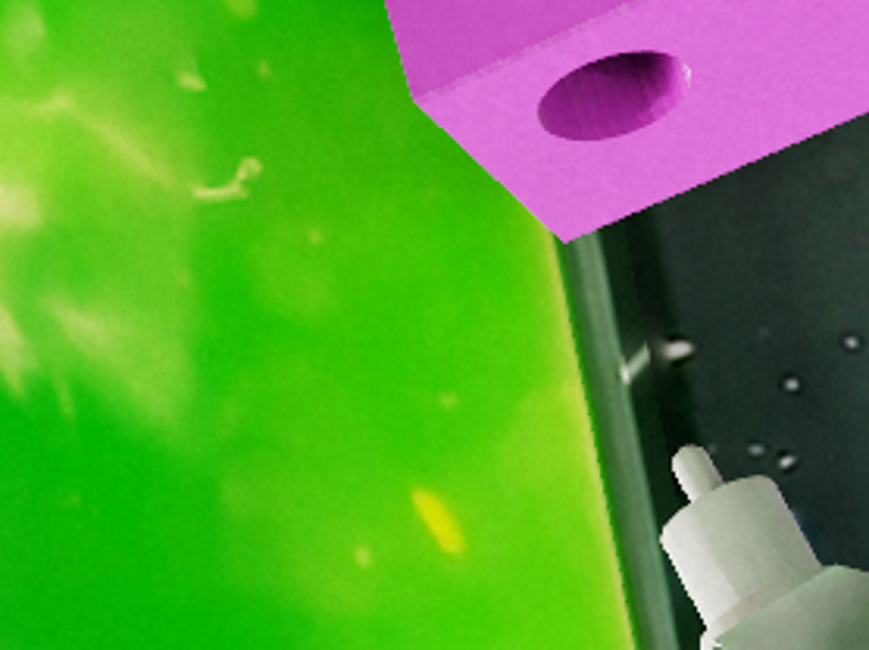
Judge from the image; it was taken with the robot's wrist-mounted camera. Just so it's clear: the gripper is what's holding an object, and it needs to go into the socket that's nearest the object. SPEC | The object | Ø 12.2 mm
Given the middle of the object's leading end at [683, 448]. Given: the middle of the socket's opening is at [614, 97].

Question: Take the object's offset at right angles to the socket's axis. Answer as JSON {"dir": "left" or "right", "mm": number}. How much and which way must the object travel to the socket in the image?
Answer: {"dir": "right", "mm": 3.3}
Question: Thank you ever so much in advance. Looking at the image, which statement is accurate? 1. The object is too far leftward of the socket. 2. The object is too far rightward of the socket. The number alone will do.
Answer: 1
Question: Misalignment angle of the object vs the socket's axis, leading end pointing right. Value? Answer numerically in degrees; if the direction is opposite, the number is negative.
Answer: -10
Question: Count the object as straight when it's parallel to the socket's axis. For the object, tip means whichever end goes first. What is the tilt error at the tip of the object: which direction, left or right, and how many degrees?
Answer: Left, 10°
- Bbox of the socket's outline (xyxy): [538, 50, 690, 141]
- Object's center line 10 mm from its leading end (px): [740, 554]
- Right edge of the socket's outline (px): [690, 73]
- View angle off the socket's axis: 60°
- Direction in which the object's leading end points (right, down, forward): [-0.45, -0.82, 0.35]
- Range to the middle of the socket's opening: 21.3 cm
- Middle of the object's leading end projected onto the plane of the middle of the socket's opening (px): [576, 105]
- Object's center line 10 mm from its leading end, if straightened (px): [718, 563]
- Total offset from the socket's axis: 0.33 cm
